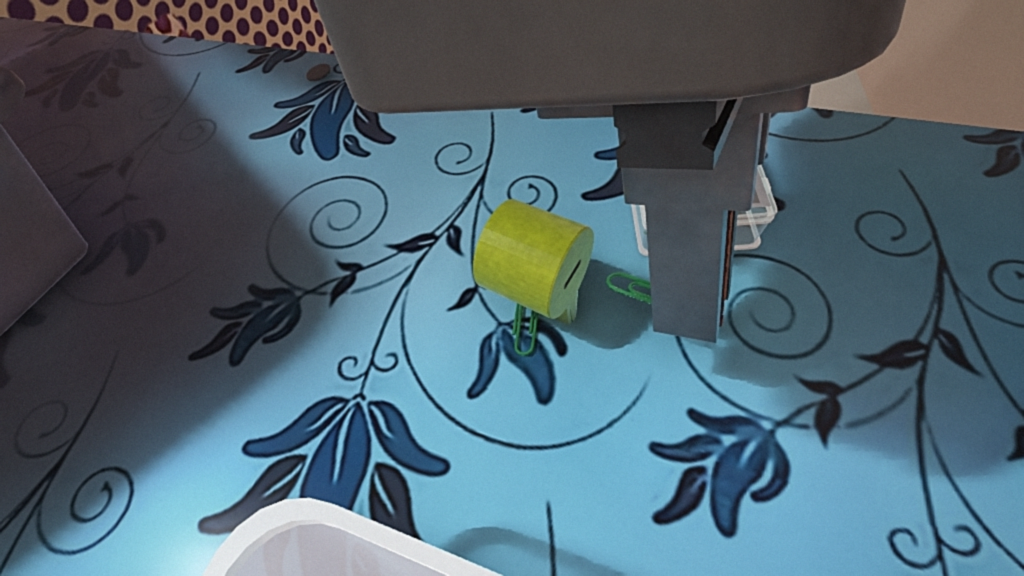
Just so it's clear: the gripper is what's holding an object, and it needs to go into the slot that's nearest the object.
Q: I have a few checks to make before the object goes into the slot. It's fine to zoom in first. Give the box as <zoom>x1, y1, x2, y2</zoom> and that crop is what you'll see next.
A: <zoom>530, 210, 660, 340</zoom>
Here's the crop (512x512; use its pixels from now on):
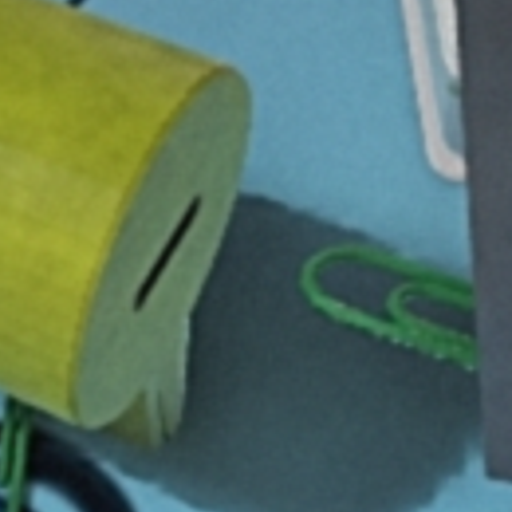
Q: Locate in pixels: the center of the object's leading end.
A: [304, 265]
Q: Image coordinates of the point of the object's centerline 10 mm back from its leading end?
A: [437, 312]
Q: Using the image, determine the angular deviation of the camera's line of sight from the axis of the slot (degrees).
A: 75
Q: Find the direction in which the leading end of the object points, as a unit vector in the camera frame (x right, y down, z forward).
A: [-0.86, -0.34, 0.38]
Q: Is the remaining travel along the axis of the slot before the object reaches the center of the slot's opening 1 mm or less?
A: no
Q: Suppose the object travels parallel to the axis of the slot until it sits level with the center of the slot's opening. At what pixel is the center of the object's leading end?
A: [178, 214]
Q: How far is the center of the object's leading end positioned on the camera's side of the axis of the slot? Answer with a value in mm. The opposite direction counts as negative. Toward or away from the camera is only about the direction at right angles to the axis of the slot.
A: +1.3
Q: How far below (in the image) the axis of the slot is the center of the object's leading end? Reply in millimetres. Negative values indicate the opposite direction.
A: -2.9
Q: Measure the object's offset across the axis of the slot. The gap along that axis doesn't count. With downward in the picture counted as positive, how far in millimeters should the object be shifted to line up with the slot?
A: +2.9 mm
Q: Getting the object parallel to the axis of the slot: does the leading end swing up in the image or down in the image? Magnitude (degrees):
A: 2° up
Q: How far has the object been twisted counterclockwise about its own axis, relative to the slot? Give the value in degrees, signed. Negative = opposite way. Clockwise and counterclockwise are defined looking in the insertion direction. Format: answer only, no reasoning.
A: -18
